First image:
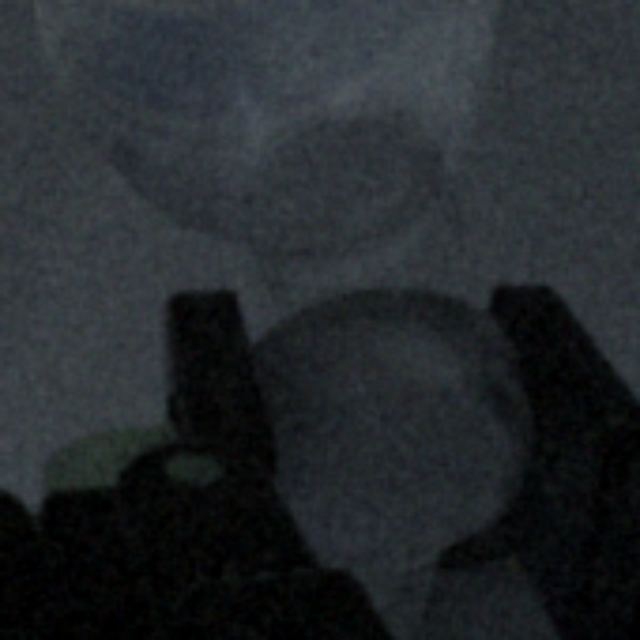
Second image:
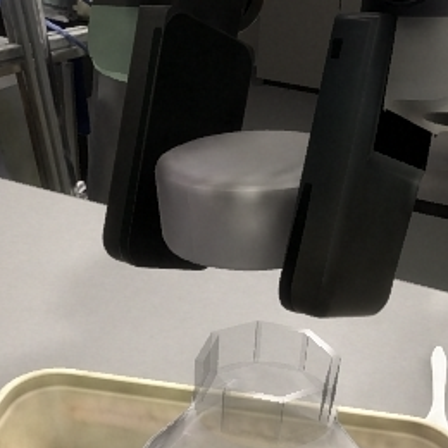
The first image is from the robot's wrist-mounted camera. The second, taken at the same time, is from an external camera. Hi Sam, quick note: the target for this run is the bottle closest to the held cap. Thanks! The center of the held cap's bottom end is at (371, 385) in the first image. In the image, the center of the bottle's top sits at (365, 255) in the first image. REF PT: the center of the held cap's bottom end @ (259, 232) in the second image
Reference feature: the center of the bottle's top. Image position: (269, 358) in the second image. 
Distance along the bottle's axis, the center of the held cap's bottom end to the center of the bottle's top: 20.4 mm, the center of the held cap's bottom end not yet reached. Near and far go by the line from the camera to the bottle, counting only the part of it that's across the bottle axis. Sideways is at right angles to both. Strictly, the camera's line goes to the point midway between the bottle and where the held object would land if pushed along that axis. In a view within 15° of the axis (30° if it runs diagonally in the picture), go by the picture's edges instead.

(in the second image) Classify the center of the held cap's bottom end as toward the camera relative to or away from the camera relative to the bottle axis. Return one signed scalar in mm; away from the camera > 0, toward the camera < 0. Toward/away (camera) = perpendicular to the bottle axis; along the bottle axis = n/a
3.8
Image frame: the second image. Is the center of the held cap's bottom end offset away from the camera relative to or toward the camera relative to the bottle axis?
Away
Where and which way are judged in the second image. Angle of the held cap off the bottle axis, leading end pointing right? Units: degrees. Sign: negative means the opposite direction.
6
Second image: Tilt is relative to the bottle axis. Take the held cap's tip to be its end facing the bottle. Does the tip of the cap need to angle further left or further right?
Further left
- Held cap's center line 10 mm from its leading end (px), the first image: (386, 464)
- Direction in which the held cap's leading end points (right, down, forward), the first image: [0.01, -0.68, 0.73]
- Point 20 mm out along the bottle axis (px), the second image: (279, 246)
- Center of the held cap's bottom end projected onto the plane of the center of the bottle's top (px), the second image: (251, 344)
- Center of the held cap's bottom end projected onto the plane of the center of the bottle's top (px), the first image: (324, 250)
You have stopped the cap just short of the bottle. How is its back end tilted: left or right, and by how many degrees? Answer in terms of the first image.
Left, 7°
